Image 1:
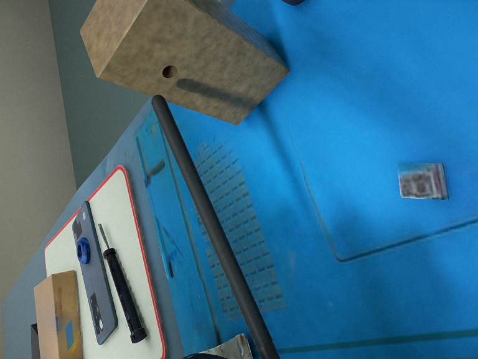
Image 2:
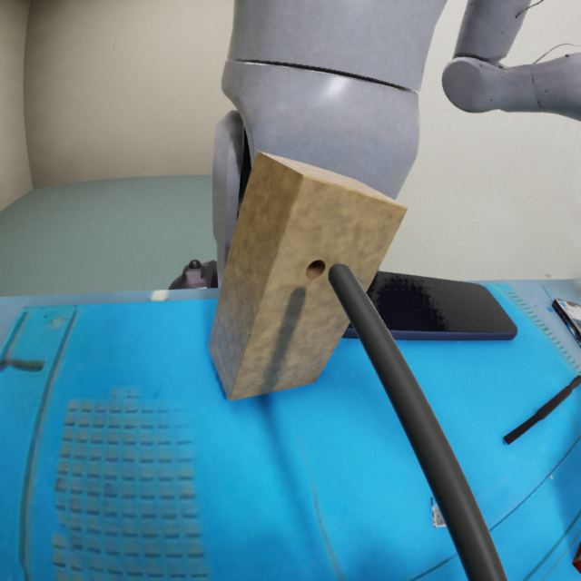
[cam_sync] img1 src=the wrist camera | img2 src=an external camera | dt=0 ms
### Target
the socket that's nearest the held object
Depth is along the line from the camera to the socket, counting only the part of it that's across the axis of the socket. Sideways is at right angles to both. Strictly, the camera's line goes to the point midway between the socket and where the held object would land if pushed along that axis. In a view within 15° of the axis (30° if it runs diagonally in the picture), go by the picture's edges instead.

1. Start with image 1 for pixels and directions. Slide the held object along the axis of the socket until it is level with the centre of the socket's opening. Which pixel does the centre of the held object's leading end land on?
[146, 75]
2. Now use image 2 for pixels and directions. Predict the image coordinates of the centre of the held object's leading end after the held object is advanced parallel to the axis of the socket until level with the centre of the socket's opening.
[309, 243]
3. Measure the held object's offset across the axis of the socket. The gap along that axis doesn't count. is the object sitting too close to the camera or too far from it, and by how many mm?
too close to the camera, 10 mm
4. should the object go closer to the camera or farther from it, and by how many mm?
farther from the camera, 10 mm
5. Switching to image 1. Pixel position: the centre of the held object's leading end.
[156, 96]
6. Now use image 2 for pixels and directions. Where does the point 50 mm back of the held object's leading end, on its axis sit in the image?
[435, 456]
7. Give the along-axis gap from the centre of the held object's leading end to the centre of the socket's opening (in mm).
13 mm
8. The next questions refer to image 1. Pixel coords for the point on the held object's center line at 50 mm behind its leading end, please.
[201, 199]
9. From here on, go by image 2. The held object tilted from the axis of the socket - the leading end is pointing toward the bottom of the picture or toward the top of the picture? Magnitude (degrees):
Up, 12 deg
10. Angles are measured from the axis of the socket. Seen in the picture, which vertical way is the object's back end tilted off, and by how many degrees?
Down, 12°
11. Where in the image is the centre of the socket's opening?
[315, 269]
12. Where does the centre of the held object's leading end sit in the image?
[335, 267]
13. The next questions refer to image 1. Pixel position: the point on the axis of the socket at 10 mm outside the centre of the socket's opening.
[177, 86]
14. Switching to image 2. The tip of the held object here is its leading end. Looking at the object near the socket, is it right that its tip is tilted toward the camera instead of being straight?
No
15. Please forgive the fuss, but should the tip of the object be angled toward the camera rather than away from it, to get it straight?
Yes
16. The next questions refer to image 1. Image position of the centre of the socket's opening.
[169, 71]
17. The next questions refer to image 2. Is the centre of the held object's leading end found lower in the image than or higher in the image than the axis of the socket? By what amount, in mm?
Higher, 4 mm
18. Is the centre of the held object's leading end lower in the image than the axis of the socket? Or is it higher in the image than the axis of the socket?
Higher
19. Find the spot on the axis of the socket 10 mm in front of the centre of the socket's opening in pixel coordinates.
[333, 287]
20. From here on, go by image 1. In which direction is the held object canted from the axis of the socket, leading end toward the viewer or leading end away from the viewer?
Toward
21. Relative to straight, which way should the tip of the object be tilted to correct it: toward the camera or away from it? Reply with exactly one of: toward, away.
away
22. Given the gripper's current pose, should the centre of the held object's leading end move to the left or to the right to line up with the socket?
Right
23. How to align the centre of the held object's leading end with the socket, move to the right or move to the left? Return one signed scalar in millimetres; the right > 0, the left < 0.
10
